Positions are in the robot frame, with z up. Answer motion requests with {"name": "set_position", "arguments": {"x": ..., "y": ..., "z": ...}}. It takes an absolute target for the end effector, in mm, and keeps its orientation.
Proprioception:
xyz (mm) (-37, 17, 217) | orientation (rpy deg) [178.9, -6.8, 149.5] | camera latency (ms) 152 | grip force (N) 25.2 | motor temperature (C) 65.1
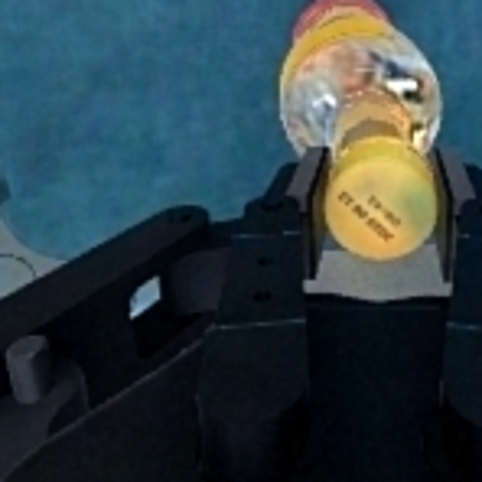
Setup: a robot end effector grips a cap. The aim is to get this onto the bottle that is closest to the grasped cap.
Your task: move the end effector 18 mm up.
{"name": "set_position", "arguments": {"x": -37, "y": 17, "z": 235}}
